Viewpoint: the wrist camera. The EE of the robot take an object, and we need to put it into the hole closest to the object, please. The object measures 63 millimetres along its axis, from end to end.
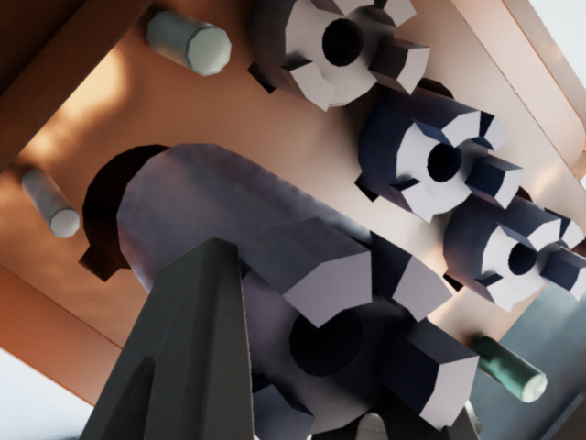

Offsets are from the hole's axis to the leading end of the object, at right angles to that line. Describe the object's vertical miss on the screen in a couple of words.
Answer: Too far up
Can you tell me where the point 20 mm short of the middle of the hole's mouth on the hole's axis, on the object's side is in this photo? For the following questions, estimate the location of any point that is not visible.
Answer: (172, 248)
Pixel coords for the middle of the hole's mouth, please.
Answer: (141, 215)
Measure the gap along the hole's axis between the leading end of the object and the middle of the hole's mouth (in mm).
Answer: 40.3 mm
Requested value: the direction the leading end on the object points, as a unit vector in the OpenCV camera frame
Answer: [-0.37, -0.28, 0.89]
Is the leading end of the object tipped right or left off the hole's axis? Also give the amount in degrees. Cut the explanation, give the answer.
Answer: Right, 4°
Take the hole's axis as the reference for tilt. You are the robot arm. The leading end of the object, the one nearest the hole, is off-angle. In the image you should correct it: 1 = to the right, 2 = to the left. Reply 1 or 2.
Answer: 2
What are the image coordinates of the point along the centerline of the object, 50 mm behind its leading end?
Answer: (317, 331)
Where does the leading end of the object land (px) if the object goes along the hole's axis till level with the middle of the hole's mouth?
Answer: (127, 158)
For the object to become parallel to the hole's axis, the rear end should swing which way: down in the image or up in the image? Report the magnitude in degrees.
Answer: Down, 4°
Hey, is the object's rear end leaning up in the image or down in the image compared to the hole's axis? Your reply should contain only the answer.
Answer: Up
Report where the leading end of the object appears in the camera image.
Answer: (196, 221)
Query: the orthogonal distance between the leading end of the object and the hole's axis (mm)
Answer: 13.7 mm
